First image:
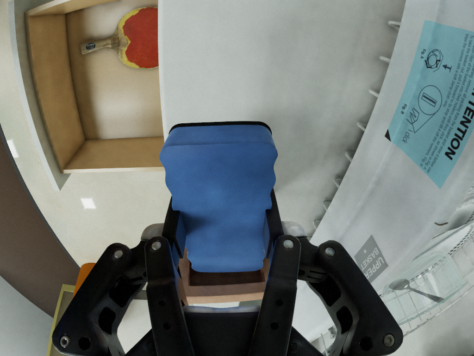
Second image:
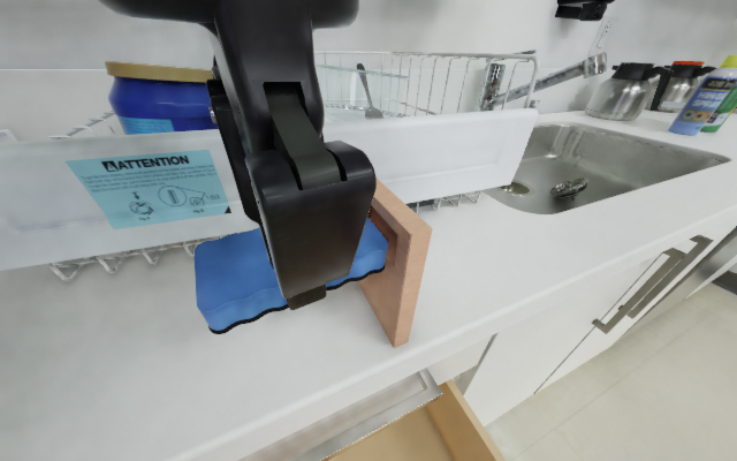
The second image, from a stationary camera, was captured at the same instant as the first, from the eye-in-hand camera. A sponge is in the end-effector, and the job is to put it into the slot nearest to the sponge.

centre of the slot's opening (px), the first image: (225, 269)
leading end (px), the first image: (228, 260)
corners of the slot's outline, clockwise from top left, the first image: (188, 256), (260, 252), (266, 281), (187, 286)
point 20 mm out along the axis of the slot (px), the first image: (226, 255)
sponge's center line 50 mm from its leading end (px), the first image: (224, 217)
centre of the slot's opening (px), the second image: (375, 227)
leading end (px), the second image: (371, 233)
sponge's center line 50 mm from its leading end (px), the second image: (302, 255)
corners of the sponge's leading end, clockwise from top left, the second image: (357, 204), (390, 242), (386, 265), (356, 226)
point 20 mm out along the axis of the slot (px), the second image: (348, 233)
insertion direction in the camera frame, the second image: [0.91, -0.23, 0.35]
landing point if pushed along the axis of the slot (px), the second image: (374, 233)
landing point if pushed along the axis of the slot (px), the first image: (227, 261)
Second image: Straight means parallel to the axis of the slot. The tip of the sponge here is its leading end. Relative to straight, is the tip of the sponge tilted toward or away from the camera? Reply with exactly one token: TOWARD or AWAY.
AWAY
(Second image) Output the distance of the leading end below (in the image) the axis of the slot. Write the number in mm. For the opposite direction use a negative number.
+3.9
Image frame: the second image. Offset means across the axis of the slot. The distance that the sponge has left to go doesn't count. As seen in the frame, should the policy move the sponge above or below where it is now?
Above
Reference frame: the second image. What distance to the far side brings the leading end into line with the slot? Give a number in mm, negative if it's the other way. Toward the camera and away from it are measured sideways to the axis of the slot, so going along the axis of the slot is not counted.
-5.9
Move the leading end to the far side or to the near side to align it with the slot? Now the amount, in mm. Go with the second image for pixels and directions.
near side, 5.9 mm
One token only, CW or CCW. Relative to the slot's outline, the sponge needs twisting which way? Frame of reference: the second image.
CCW
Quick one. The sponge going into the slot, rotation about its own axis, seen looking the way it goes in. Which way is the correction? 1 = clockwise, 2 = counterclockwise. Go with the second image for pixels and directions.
2
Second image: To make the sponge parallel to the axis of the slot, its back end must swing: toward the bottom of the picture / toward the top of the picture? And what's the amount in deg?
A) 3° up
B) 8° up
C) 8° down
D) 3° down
A
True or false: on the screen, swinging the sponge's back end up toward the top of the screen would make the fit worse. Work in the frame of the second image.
False
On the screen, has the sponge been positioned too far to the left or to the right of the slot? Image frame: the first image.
It has been positioned too far to the right.
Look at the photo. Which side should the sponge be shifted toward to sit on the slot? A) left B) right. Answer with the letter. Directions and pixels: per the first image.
A
